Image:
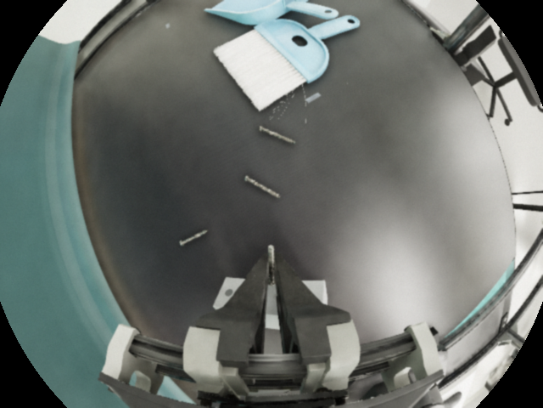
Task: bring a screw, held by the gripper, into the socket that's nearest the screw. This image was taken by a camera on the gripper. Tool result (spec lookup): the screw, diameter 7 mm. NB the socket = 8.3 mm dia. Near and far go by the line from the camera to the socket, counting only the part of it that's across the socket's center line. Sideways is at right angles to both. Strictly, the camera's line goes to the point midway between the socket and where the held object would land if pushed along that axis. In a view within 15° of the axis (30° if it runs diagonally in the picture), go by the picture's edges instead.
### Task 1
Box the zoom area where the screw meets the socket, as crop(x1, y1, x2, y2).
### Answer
crop(210, 230, 310, 330)
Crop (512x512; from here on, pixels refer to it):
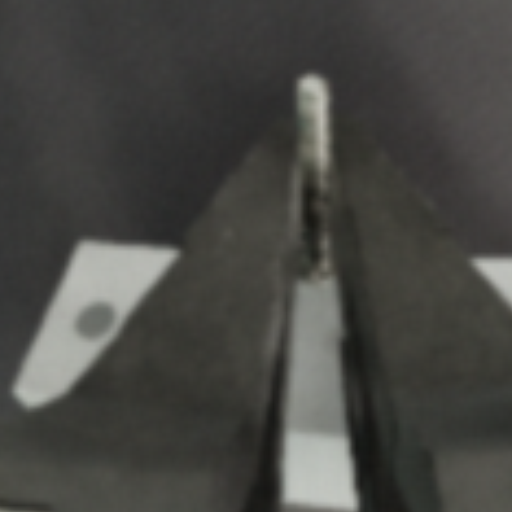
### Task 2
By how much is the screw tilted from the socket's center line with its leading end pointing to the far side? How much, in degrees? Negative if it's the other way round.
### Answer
7
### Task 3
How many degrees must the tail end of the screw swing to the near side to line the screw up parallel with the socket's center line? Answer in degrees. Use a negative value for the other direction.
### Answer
-7
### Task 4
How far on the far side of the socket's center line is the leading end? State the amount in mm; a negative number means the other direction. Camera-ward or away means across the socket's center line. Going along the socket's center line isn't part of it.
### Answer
4.4
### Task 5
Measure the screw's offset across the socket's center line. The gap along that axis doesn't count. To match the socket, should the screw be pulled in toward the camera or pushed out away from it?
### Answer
Pulled in
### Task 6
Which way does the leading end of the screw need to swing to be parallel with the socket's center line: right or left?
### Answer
Right
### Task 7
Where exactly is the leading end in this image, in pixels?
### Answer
[316, 273]
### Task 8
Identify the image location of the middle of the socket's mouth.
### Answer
[346, 344]
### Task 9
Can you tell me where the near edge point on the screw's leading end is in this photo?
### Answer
[324, 290]
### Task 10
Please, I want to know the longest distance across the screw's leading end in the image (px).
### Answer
45 px
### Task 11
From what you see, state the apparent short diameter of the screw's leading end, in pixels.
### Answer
36 px
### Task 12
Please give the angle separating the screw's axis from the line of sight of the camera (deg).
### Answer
34°
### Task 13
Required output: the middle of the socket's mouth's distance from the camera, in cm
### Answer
17.3 cm
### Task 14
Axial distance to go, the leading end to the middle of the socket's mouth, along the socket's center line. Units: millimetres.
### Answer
15.3 mm
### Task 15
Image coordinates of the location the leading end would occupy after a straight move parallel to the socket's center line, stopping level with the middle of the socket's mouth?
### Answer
[342, 323]
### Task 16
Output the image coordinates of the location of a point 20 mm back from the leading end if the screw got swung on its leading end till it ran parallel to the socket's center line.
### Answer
[277, 196]
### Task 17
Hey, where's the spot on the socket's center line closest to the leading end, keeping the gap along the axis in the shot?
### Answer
[321, 295]
